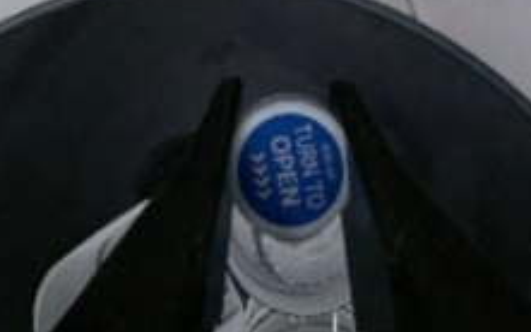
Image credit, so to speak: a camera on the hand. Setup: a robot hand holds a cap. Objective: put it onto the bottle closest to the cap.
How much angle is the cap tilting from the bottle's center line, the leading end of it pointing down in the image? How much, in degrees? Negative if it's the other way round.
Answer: -10

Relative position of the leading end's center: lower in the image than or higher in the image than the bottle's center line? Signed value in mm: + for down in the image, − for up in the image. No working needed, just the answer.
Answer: -19.2

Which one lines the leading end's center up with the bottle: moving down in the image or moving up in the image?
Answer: down

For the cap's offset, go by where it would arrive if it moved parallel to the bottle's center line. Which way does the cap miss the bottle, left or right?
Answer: left

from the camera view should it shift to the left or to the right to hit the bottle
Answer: to the right

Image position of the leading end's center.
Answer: (288, 154)

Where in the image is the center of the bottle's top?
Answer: (310, 234)

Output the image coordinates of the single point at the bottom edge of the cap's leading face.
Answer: (288, 219)

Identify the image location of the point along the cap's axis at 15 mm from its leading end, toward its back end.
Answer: (290, 167)

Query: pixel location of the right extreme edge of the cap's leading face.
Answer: (347, 154)

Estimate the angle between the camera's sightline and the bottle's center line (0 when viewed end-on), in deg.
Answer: 9°

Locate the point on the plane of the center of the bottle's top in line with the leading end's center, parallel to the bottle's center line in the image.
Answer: (287, 154)
